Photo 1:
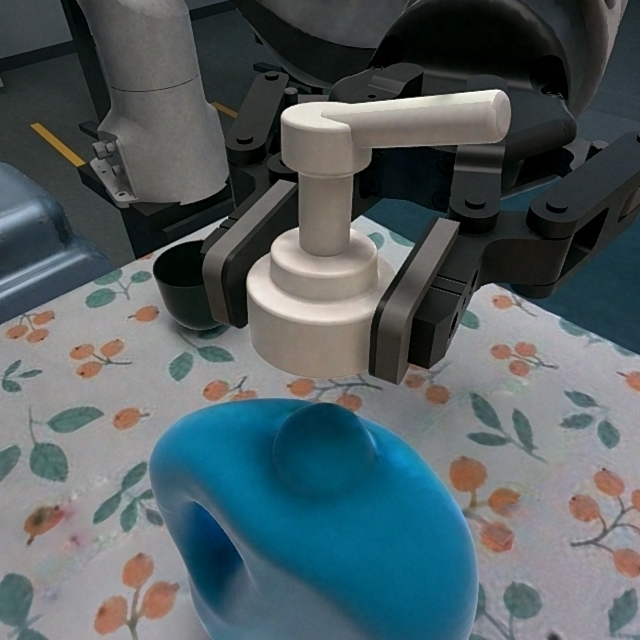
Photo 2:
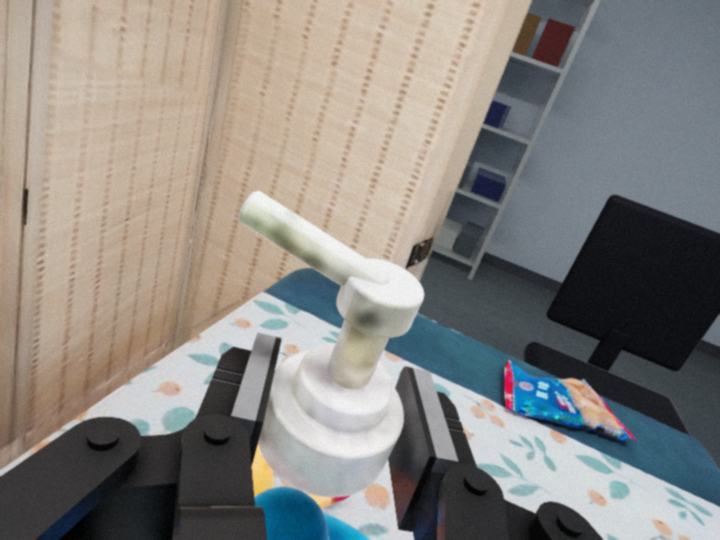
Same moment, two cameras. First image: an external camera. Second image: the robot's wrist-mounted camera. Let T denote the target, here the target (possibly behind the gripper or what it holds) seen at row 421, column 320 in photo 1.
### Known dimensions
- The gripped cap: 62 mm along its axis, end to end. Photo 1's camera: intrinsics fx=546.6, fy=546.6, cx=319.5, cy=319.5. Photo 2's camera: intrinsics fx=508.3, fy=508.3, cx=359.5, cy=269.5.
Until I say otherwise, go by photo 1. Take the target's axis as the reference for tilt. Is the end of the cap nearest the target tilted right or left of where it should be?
left
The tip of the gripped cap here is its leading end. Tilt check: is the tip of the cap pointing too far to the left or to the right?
left
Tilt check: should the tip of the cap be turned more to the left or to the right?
right
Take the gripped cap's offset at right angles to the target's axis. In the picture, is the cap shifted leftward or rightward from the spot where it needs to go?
It's shifted rightward.
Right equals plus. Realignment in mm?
-1.9 mm
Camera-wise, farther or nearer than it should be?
Farther
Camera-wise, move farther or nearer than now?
Nearer
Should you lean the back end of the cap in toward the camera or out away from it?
toward
